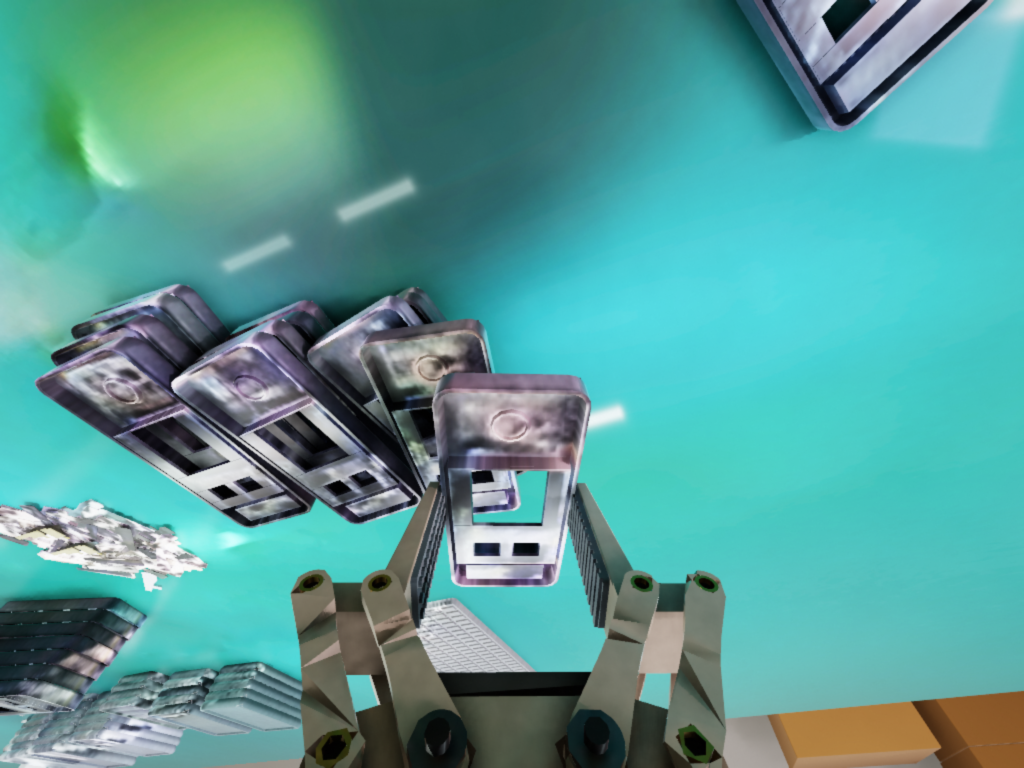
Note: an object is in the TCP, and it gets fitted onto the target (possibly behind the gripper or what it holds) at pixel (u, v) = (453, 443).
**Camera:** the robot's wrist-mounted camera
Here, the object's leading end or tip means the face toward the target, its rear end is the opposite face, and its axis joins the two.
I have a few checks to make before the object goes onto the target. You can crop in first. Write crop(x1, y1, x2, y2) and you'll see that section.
crop(260, 280, 700, 720)
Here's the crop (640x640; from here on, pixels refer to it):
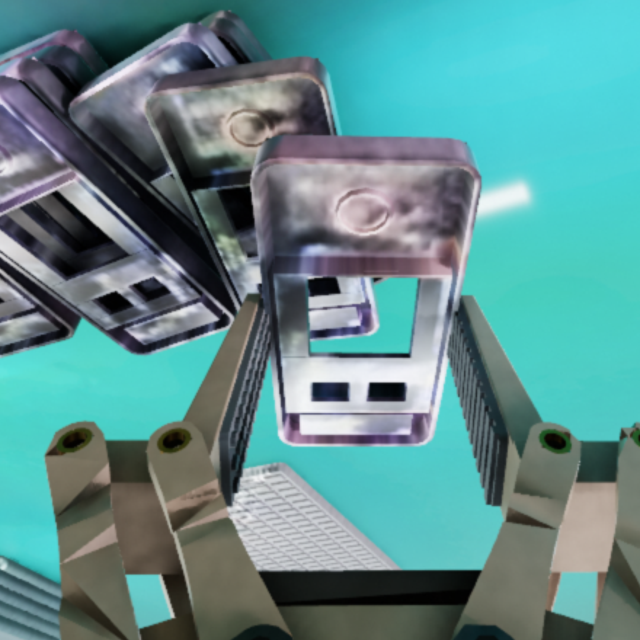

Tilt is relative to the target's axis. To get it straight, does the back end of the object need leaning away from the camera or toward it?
Away from the camera

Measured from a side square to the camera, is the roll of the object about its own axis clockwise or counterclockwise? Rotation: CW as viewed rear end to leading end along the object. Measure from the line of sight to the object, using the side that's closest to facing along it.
Clockwise

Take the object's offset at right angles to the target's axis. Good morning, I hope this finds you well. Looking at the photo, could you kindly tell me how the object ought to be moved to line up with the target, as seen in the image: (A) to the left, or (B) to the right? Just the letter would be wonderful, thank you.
A

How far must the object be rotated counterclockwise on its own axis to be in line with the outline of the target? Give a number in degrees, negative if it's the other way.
10.3

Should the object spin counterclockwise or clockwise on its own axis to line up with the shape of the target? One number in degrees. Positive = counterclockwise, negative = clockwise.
10.3
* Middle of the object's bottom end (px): (360, 303)
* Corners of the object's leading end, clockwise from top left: (256, 131), (476, 135), (427, 415), (284, 415)
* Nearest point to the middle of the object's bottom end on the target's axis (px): (270, 303)
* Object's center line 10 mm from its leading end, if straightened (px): (360, 331)
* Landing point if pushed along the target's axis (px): (360, 238)
